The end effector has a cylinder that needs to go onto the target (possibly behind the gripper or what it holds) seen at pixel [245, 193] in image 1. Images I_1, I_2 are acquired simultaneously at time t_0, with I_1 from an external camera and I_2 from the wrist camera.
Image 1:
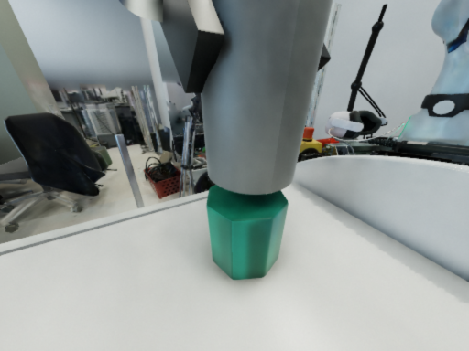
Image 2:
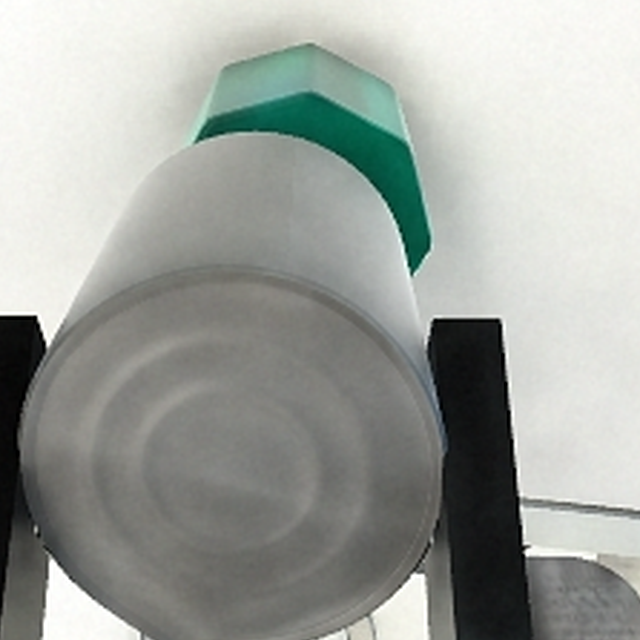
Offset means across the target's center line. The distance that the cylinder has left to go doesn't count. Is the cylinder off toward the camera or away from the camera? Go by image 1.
away from the camera
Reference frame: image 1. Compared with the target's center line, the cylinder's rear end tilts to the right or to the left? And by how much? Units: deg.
right, 1.2°
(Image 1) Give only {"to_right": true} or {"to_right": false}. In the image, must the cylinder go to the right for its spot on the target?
{"to_right": false}
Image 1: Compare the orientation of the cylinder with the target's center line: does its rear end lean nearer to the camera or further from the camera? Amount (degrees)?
nearer, 1.2°
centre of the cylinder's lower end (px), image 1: x=249, y=172
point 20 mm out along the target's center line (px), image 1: x=246, y=156
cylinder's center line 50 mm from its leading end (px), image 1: x=257, y=51
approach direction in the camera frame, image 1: [0.01, 0.89, 0.45]
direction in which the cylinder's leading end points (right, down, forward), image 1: [-0.01, 0.88, 0.47]
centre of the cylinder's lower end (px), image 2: x=255, y=279
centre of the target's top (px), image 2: x=294, y=231
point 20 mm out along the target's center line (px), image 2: x=292, y=277
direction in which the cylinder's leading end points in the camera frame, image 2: [0.07, -0.39, 0.92]
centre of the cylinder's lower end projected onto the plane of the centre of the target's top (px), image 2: x=257, y=258
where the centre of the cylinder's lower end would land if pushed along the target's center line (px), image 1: x=249, y=186
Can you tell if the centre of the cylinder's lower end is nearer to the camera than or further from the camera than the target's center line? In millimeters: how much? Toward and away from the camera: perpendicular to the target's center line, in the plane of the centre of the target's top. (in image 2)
further, 4.7 mm
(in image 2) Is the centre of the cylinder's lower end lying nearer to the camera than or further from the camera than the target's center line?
further
